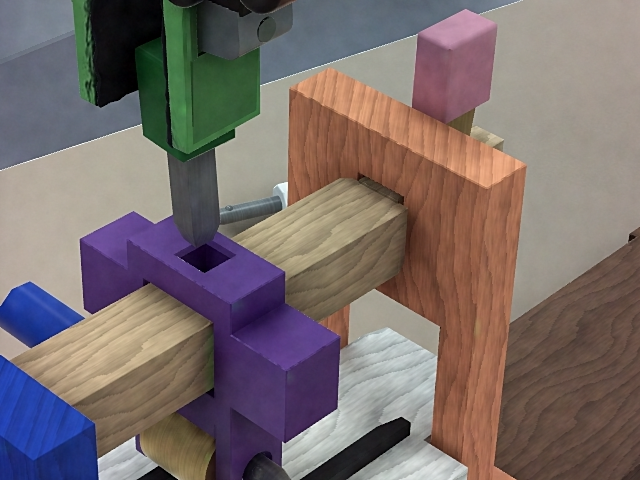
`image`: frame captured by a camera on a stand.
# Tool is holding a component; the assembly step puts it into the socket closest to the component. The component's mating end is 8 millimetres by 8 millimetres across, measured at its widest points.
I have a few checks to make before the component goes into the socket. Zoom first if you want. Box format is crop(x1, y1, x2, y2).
crop(50, 120, 250, 320)
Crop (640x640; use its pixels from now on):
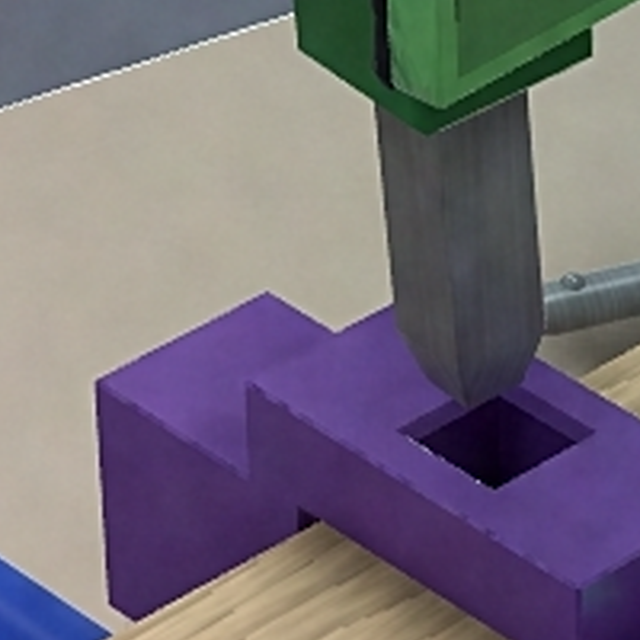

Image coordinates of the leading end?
[475, 382]

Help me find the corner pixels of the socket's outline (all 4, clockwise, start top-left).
[406, 430], [499, 379], [586, 432], [493, 484]

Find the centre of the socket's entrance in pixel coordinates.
[496, 431]

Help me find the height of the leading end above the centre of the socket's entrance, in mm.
5.5 mm

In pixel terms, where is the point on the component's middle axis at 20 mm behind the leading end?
[455, 156]

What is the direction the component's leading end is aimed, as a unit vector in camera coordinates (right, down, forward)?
[0.03, 0.80, 0.60]

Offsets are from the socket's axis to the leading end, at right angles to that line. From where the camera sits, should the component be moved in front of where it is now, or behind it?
behind

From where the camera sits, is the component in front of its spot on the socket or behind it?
in front

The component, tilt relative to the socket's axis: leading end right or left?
Right

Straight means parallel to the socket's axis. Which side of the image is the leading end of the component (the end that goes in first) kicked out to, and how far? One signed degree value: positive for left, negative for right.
-3.1°

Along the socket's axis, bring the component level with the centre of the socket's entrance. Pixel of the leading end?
[476, 443]
